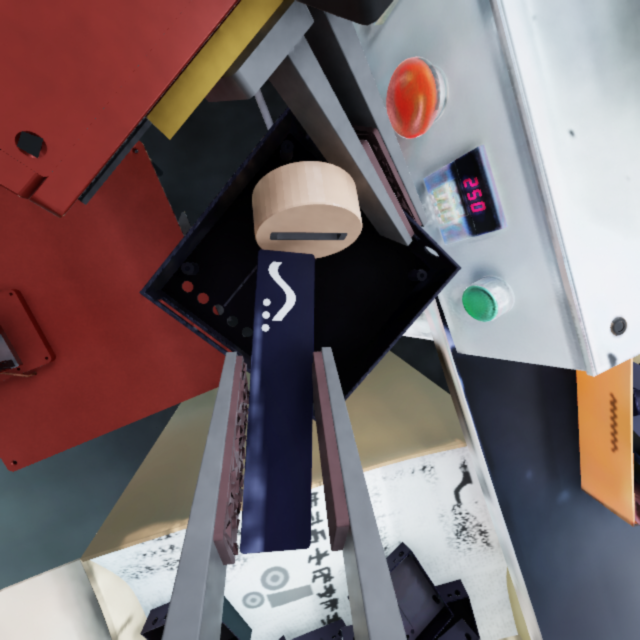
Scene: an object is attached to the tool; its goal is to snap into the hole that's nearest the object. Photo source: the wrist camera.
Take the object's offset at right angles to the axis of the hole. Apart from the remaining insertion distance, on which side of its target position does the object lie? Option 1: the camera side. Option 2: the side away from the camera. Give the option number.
2

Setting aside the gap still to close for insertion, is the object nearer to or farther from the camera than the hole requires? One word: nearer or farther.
farther

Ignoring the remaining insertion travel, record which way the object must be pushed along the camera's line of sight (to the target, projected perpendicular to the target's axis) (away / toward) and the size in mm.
Toward, 1.9 mm

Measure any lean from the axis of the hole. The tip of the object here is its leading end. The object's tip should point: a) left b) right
a

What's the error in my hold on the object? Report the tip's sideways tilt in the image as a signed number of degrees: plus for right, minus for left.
7°

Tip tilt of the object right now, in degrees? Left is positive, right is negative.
-7°

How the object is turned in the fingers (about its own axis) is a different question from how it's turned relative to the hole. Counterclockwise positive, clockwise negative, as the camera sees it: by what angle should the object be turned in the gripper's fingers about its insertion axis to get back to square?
5°

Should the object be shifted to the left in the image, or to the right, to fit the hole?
It should be shifted to the right.

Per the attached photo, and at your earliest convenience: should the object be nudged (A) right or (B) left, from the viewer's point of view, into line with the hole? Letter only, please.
A

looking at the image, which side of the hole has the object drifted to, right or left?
left
